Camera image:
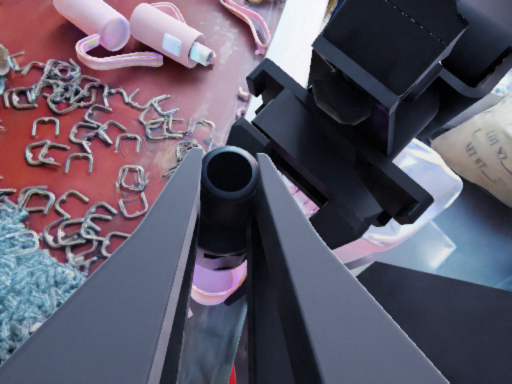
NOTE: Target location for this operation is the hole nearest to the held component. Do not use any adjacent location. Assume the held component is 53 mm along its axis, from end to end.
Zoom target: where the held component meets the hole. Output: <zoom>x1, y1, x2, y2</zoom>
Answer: <zoom>110, 150, 290, 330</zoom>
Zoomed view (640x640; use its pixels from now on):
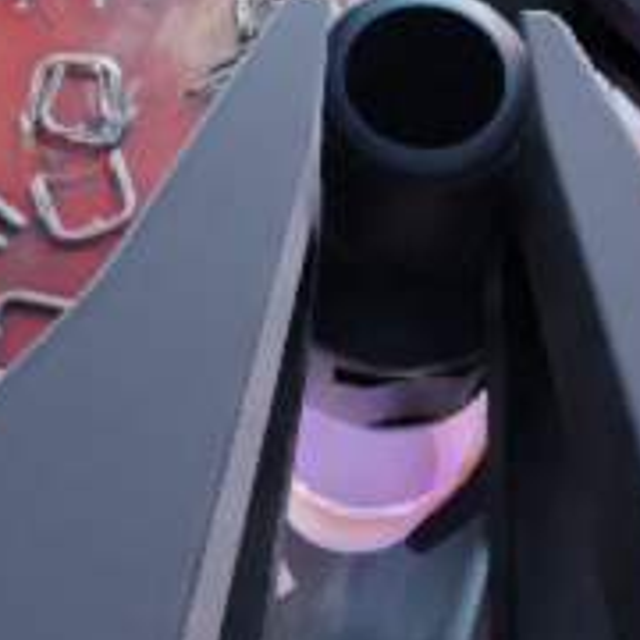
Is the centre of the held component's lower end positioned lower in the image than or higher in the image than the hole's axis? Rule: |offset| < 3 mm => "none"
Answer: higher
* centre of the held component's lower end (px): [387, 306]
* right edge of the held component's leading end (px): [514, 312]
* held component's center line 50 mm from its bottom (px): [422, 94]
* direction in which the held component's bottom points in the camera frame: [-0.15, 0.41, 0.90]
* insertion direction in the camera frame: [-0.17, 0.39, 0.90]
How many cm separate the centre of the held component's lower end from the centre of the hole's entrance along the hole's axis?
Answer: Can't tell exactly from nearly end-on: about 2.5 to 4.1 cm. A side view would help.
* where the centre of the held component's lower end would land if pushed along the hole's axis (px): [373, 369]
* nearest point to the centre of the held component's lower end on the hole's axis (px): [389, 342]
